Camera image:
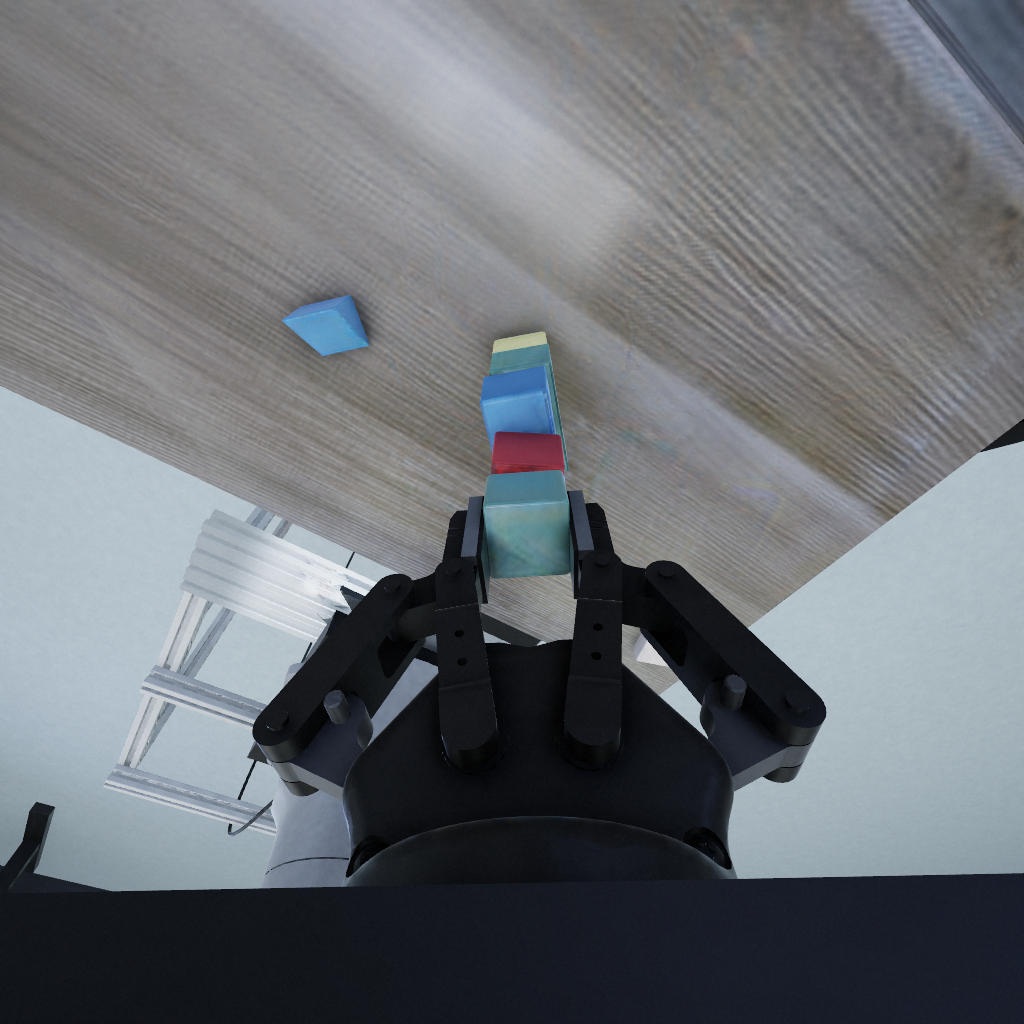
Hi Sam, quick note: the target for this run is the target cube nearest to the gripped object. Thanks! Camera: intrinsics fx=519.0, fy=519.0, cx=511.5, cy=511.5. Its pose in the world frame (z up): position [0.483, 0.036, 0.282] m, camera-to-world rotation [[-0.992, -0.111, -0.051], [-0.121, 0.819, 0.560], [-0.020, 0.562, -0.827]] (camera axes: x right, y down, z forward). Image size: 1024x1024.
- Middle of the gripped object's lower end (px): (526, 506)
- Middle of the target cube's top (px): (525, 495)
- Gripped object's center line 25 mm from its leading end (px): (527, 536)
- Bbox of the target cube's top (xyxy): [489, 462, 564, 526]
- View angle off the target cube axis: 32°
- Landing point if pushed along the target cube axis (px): (526, 496)

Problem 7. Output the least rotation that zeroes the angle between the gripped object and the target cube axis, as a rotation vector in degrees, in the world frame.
[-8, -1, 0]

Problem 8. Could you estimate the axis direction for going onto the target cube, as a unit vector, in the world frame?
[0.00, 0.00, -1.00]

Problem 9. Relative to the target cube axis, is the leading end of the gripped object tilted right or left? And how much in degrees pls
0°

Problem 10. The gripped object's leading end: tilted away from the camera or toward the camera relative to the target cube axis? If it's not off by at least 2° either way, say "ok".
Away

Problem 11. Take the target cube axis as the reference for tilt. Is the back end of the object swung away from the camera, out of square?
No

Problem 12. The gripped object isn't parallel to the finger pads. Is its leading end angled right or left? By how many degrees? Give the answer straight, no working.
0°

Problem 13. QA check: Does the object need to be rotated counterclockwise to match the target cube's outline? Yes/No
No

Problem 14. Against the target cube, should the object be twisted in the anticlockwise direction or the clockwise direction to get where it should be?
clockwise
